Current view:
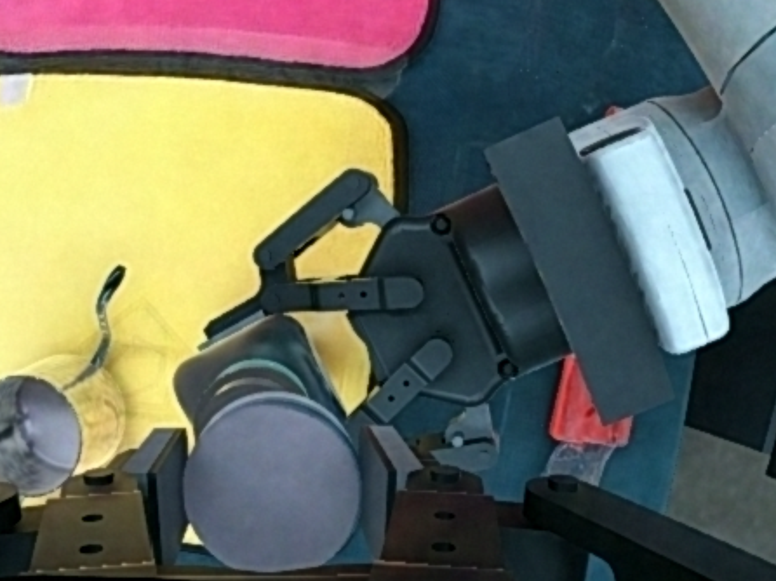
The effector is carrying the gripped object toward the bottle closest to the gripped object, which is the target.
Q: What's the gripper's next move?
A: Shift the gripped object 7 mm left and 3 mm up in the image. Then push it straight on.
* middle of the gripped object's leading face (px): (274, 473)
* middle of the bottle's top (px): (250, 440)
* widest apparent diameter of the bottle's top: 113 px
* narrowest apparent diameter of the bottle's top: 110 px
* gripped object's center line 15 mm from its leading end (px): (273, 488)
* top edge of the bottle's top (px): (250, 383)
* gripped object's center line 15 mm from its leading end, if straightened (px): (272, 489)
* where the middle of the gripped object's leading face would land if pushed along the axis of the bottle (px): (276, 449)
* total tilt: 2 degrees
